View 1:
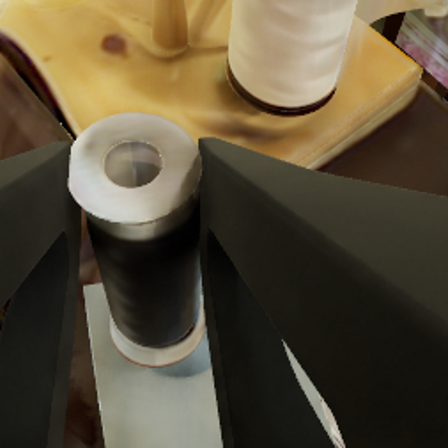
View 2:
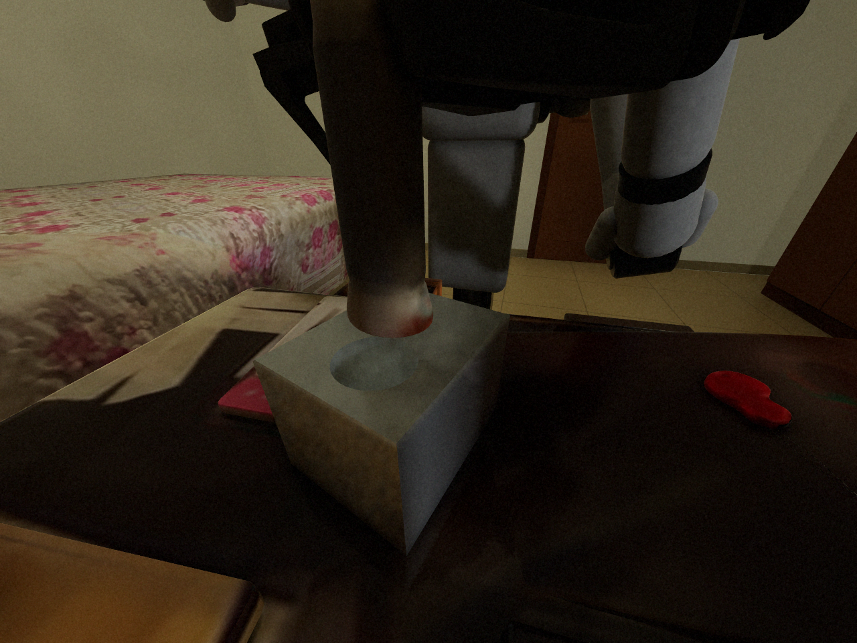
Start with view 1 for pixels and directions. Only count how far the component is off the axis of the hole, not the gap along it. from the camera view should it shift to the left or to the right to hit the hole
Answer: to the right
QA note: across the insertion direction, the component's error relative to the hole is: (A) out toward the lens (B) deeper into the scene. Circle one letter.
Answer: A
